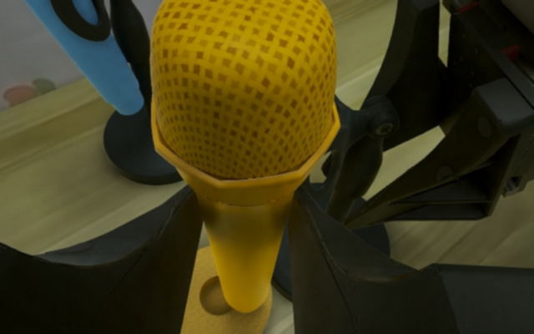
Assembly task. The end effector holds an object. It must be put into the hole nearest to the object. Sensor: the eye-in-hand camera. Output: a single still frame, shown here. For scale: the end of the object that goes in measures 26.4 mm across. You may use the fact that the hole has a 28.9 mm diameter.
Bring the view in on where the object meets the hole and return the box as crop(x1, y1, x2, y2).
crop(180, 194, 320, 334)
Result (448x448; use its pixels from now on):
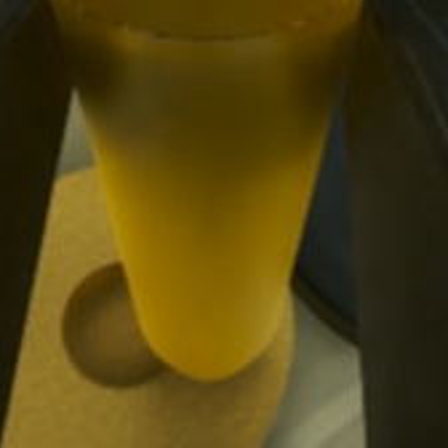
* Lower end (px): [209, 323]
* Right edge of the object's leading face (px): [263, 324]
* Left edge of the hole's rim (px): [61, 322]
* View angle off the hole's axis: 15 degrees
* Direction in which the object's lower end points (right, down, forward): [-0.05, 0.54, 0.84]

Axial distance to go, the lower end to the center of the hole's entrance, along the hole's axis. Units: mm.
Unclear from nearly end-on: probably 0 to 28 mm. A look from the side would help.
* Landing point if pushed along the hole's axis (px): [209, 336]

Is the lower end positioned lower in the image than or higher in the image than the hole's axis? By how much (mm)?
3 mm lower

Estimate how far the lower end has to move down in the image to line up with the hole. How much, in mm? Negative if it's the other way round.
-3

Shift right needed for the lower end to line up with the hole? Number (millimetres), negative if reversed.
-20

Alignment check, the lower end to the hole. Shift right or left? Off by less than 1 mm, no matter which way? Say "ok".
Left
